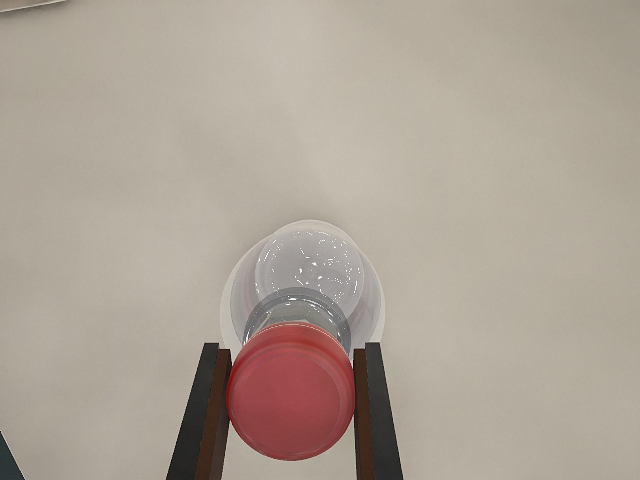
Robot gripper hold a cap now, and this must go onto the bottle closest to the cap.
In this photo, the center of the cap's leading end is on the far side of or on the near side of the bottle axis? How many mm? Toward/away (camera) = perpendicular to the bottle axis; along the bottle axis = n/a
Far side, 3.2 mm
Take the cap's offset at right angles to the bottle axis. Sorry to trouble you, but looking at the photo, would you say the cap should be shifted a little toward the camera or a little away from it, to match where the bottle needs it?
toward
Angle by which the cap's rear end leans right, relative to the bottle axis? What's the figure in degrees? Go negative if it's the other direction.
1.4
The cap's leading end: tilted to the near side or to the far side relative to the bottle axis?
Near side
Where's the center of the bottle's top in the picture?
[293, 361]
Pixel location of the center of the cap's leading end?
[293, 377]
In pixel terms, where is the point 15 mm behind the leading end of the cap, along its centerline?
[290, 399]
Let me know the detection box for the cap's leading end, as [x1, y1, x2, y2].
[233, 320, 352, 434]
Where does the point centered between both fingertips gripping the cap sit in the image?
[292, 367]
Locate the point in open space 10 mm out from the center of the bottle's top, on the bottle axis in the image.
[291, 371]
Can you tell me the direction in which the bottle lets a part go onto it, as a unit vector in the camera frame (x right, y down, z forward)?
[0.01, -0.06, 1.00]
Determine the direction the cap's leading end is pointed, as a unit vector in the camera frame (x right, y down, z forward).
[0.00, -0.14, 0.99]
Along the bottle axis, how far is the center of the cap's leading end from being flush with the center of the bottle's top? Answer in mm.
Unclear when looking along the axis: roughly 0 to 17 mm. A look from the side would settle it.
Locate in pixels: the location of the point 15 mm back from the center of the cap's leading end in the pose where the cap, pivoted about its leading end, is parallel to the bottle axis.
[289, 395]
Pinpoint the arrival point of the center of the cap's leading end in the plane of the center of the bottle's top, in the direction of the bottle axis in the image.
[294, 373]
